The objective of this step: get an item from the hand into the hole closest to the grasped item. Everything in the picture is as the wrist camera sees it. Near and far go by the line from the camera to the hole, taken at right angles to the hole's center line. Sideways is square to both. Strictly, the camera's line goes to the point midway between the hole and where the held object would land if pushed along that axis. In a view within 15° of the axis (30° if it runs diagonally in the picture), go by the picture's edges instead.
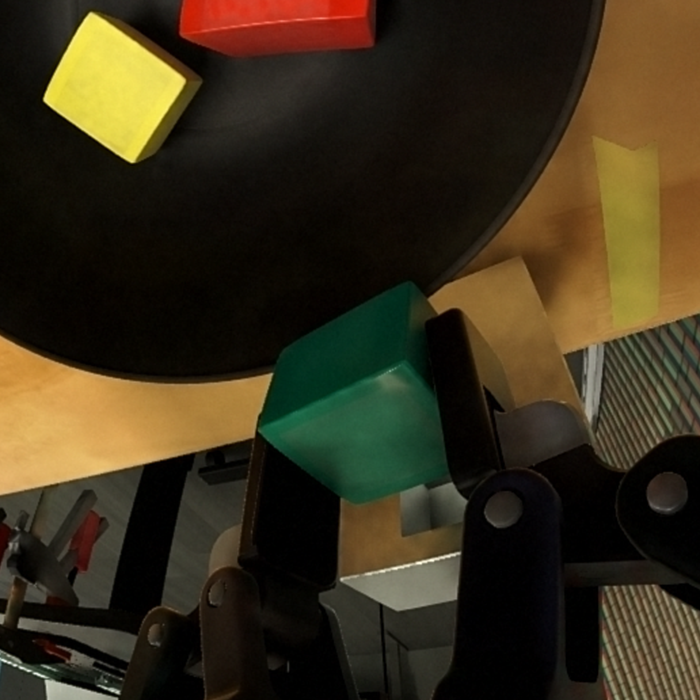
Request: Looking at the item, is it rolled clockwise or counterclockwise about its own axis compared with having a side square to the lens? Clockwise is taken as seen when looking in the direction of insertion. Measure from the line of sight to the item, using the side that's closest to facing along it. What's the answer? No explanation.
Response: clockwise
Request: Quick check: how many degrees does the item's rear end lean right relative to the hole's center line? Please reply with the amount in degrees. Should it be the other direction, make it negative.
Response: -3.5
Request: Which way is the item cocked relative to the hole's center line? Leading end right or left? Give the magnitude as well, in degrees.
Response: right, 3.5°
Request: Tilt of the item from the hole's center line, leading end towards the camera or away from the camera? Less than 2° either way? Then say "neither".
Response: towards
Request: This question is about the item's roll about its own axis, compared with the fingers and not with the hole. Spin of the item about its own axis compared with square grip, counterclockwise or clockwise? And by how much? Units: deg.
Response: clockwise, 1.3°
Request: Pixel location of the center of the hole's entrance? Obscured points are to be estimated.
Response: (464, 476)
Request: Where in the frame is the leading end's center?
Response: (422, 445)
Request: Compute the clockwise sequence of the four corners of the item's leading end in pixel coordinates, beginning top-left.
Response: (361, 434), (485, 381), (500, 459), (357, 510)
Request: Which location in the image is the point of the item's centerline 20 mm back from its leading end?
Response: (373, 393)
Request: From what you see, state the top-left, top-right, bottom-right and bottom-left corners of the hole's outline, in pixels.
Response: (397, 457), (522, 415), (544, 497), (401, 537)
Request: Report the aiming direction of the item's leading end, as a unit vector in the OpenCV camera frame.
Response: [0.50, 0.66, 0.56]
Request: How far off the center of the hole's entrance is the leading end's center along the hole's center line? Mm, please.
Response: 17.1 mm
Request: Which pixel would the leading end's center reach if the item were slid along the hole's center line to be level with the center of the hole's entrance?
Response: (450, 479)
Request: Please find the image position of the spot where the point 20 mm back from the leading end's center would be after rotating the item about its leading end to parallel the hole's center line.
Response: (382, 394)
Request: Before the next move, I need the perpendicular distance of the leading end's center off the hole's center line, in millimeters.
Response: 3.9 mm
